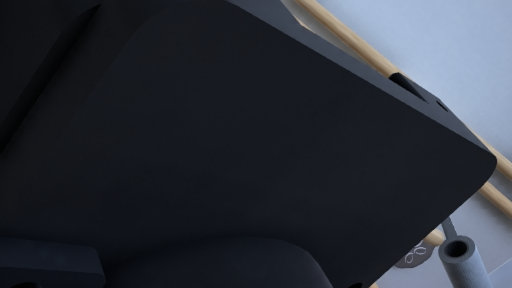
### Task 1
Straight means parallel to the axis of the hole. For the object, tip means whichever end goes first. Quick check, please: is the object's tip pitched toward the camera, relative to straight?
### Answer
No

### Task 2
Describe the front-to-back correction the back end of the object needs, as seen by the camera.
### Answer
Leaning away from the camera

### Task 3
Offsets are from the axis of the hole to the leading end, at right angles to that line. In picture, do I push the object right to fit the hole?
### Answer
Yes

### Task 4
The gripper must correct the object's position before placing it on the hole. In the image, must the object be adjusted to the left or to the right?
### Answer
To the right

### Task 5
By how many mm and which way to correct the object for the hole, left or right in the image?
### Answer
5.2 mm right

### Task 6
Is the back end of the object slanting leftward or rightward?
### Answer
It slants leftward.

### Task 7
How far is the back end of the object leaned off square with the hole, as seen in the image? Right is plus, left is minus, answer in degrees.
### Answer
-22°

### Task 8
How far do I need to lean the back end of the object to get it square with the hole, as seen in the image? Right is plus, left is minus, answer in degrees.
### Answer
22°

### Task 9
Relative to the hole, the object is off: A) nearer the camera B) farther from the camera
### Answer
B
